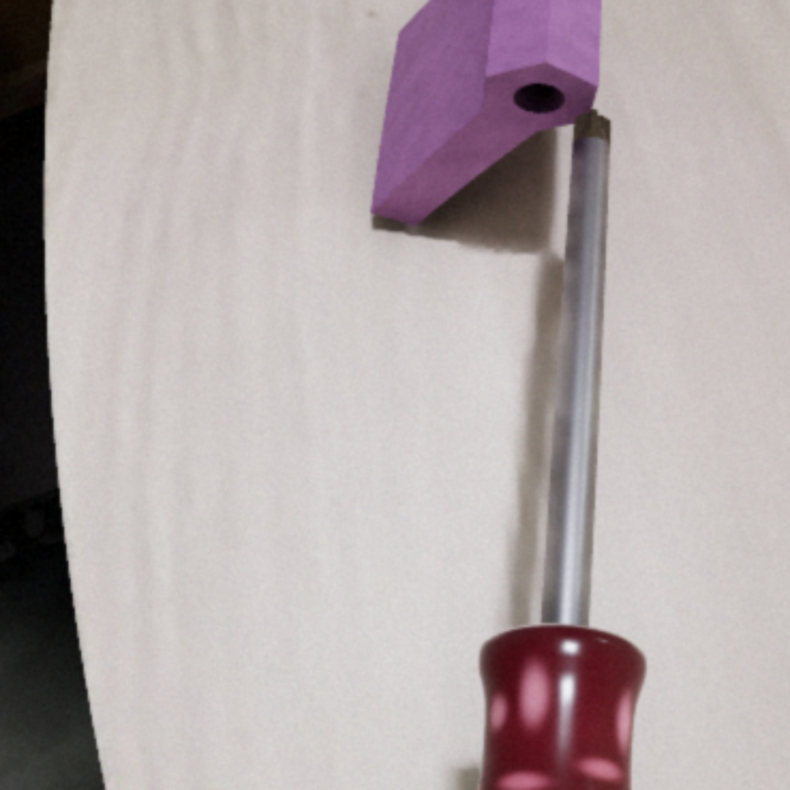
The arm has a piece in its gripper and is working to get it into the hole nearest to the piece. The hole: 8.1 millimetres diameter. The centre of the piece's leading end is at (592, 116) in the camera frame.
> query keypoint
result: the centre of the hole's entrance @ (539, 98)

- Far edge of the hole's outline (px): (538, 113)
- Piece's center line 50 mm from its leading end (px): (582, 314)
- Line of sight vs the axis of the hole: 46°
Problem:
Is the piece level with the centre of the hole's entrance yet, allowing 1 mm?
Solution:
Yes
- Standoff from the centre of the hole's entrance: 1.0 mm
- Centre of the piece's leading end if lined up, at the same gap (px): (538, 102)
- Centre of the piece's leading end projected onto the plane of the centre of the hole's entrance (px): (593, 112)
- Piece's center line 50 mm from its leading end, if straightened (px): (583, 346)
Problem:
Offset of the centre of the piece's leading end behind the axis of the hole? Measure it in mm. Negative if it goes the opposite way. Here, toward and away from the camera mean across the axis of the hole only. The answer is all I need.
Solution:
3.3
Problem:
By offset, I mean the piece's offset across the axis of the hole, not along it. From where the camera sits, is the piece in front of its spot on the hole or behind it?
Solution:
behind
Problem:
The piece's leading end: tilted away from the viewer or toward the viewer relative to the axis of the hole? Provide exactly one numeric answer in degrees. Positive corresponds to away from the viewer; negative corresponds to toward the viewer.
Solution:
10
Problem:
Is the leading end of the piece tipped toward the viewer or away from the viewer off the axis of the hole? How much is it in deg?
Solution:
Away, 10°
